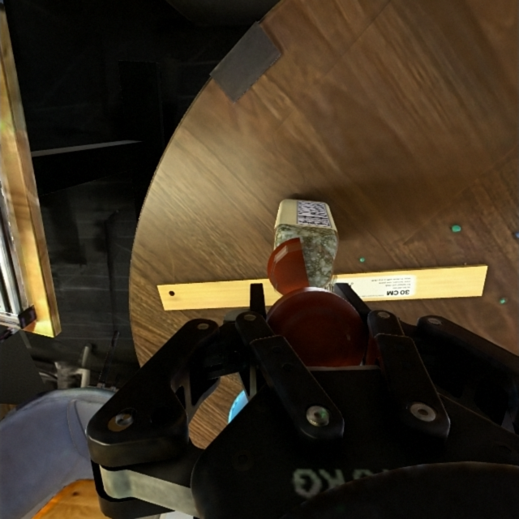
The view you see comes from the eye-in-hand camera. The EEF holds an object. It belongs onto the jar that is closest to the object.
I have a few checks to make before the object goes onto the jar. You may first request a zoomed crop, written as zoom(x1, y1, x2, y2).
zoom(250, 230, 490, 470)
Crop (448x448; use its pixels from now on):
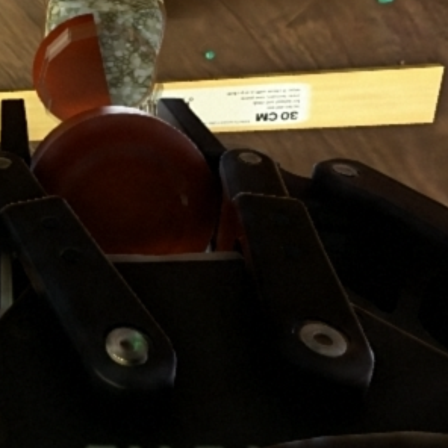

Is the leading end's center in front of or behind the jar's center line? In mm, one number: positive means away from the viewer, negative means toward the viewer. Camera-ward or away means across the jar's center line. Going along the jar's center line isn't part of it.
6.7

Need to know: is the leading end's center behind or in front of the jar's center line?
Behind

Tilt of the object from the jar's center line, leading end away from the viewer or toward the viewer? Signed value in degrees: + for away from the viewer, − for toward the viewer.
21

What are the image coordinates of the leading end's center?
(111, 195)

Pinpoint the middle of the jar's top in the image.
(100, 88)

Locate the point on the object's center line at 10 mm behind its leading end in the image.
(120, 208)

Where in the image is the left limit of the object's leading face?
(21, 201)

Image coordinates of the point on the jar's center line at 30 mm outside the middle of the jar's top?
(102, 142)

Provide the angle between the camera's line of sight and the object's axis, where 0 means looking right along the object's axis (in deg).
21

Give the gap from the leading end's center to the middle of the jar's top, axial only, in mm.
43.4

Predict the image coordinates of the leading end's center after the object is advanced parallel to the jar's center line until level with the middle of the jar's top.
(106, 106)
